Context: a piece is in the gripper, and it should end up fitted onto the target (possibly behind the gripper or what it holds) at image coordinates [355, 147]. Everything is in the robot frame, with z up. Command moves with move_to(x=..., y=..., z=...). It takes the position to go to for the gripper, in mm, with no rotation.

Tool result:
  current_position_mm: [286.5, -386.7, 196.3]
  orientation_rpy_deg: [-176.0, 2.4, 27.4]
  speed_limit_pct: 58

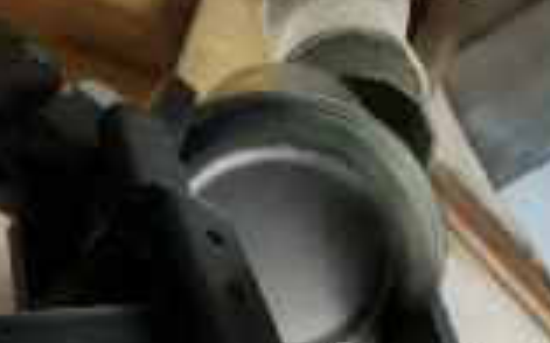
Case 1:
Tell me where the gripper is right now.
[286.5, -386.7, 196.3]
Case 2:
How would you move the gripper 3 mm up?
move_to(x=286.5, y=-386.7, z=199.3)
